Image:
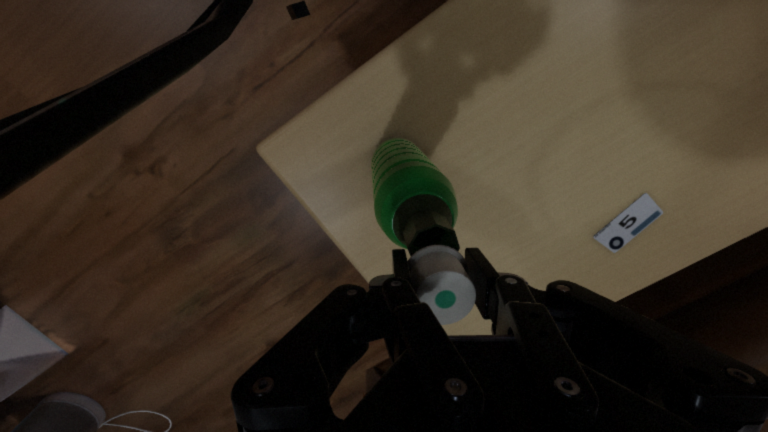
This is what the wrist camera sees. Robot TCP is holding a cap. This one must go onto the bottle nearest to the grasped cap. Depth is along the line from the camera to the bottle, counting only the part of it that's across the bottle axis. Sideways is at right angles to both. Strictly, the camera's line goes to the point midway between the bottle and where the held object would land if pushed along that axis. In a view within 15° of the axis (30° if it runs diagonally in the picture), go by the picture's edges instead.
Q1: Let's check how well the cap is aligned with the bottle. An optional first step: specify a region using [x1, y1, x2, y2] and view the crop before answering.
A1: [380, 180, 530, 330]
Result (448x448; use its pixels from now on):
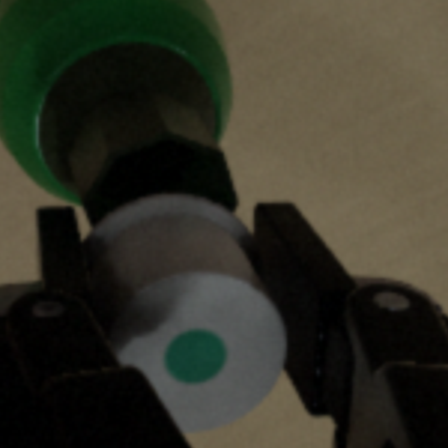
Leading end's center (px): (164, 281)
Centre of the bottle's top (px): (160, 203)
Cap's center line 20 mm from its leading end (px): (191, 344)
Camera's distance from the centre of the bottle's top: 16.3 cm
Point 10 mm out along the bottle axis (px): (173, 231)
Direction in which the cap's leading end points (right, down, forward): [-0.05, -0.32, 0.95]
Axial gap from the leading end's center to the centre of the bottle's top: 6 mm
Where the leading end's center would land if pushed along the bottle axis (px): (158, 264)
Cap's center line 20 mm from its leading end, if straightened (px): (192, 352)
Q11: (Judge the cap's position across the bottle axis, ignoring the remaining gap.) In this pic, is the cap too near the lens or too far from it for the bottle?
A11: Too far
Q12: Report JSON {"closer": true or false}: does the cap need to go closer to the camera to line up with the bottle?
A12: {"closer": true}
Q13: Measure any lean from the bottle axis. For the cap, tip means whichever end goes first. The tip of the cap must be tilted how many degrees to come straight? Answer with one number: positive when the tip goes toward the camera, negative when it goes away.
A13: +4°
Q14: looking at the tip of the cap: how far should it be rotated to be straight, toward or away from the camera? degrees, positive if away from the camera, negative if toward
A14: -4°
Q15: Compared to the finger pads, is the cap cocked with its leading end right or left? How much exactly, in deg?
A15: Left, 2°
